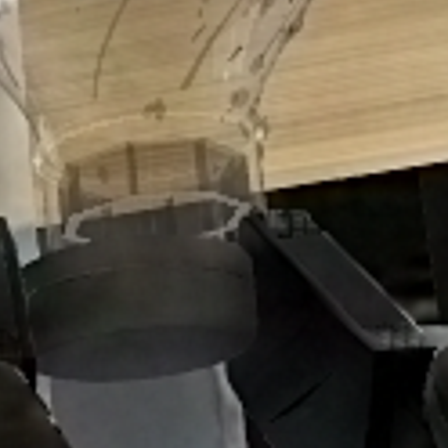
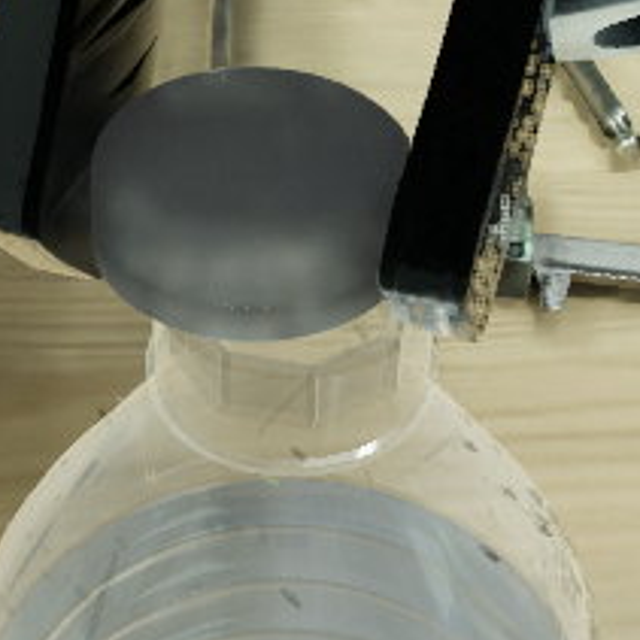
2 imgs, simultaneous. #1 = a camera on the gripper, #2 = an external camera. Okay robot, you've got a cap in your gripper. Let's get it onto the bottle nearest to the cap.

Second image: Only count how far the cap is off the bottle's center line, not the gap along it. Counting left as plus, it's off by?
3.4 mm
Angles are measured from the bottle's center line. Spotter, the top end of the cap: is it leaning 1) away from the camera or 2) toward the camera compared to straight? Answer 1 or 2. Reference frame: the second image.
1
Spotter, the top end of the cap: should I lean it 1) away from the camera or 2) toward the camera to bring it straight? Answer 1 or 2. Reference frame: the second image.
2
